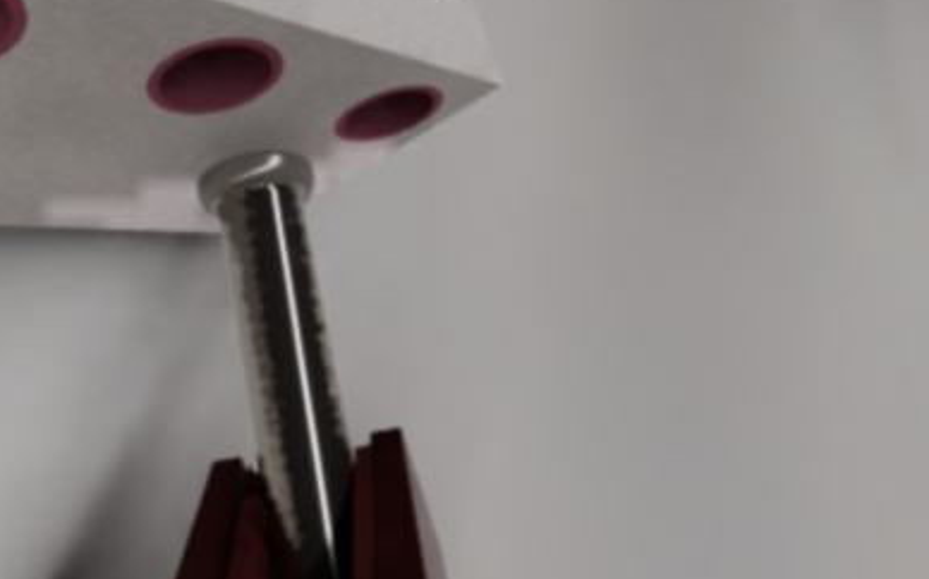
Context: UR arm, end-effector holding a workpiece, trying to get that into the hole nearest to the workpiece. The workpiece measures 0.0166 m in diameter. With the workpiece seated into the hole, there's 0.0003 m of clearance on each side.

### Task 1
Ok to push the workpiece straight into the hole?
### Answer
No. Swing the workpiece's back end 3° to the right, pivoting on its leading end. Shift the workpiece 2.1 mm to the left. Then guide it straight in.
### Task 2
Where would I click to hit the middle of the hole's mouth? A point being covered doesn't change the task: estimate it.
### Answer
(215, 79)
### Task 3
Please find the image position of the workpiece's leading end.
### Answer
(253, 174)
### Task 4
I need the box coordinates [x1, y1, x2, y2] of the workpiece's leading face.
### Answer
[195, 148, 311, 197]
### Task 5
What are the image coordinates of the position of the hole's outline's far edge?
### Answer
(222, 105)
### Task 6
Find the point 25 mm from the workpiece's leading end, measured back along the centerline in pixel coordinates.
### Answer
(285, 348)
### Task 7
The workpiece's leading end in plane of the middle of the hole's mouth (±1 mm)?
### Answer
No
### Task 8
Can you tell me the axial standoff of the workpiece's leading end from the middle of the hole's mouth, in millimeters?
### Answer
16.2
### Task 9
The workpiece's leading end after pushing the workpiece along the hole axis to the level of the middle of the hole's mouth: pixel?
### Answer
(229, 75)
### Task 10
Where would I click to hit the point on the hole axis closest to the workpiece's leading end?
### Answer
(239, 178)
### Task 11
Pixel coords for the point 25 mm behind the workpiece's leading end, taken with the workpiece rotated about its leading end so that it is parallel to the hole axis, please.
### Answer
(295, 346)
